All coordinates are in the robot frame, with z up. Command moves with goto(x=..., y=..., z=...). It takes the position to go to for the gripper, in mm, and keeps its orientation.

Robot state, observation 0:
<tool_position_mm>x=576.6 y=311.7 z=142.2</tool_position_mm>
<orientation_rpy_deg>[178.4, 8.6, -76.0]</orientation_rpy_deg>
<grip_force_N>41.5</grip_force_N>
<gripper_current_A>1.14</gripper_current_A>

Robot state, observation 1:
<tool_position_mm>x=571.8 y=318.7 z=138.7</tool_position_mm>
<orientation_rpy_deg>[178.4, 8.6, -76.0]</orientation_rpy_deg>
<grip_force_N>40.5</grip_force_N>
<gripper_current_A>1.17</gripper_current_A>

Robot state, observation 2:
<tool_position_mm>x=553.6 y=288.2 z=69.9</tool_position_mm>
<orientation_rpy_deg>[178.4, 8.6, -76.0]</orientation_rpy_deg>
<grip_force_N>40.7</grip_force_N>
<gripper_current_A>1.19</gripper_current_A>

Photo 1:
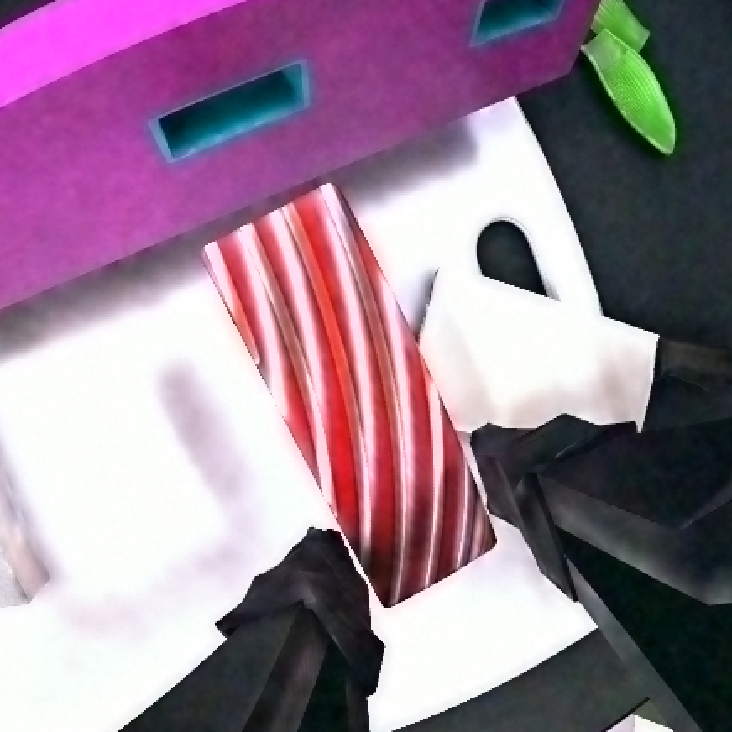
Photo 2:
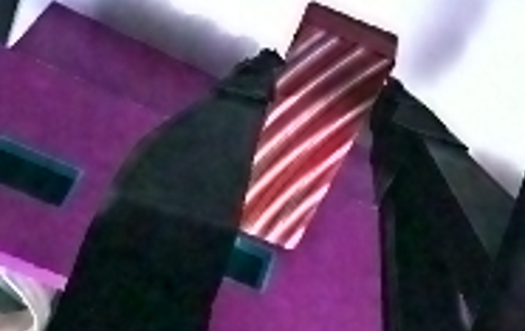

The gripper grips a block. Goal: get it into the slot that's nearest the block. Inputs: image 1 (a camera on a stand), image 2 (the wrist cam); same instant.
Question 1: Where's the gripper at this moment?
x=553.6 y=288.2 z=69.9
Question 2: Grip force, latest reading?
40.7 N
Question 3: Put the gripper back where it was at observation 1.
goto(x=571.8, y=318.7, z=138.7)
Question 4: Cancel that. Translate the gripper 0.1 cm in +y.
goto(x=553.6, y=289.2, z=69.9)
